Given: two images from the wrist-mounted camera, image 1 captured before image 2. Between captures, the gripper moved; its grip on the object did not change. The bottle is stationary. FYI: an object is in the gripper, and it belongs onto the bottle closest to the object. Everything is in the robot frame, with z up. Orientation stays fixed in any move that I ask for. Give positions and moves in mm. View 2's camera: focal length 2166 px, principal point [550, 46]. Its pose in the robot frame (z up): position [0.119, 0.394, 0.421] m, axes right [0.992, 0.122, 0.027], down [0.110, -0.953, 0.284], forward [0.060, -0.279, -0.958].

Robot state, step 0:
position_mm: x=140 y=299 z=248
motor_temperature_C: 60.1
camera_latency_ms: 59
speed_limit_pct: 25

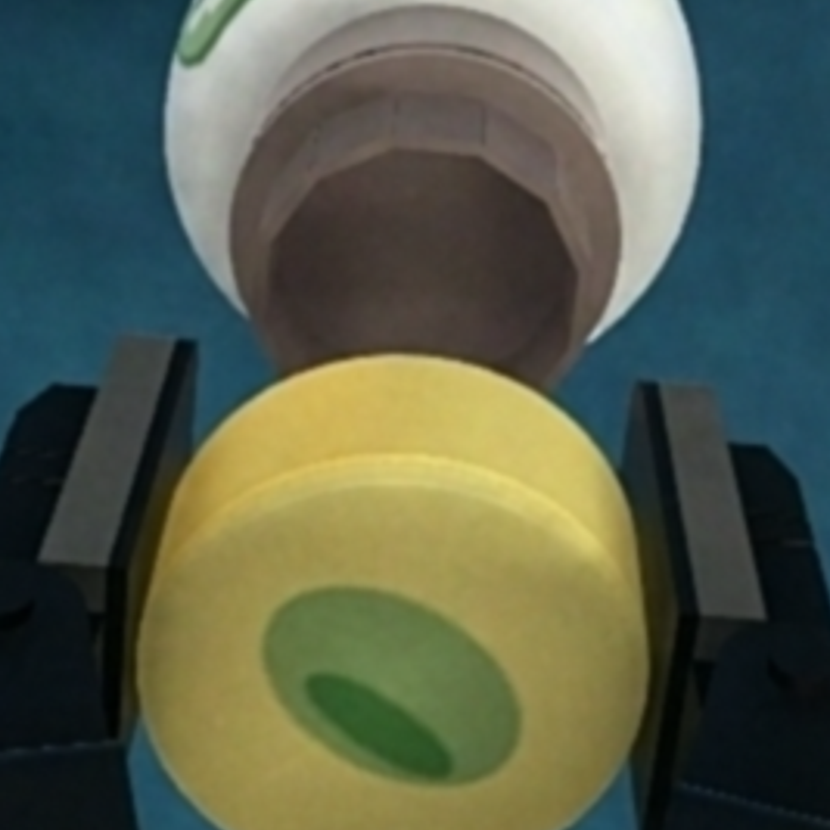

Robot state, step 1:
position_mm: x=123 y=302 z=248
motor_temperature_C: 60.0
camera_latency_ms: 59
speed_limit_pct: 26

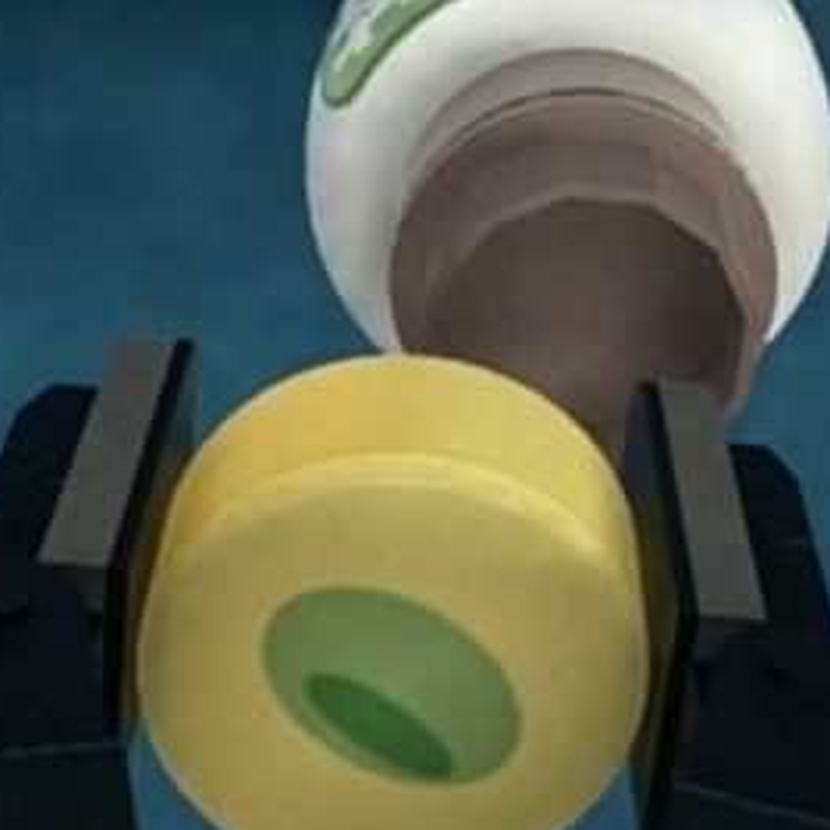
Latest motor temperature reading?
60.0 C
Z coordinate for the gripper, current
248 mm
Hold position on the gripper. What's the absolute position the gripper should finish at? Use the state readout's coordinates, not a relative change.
x=123 y=302 z=248
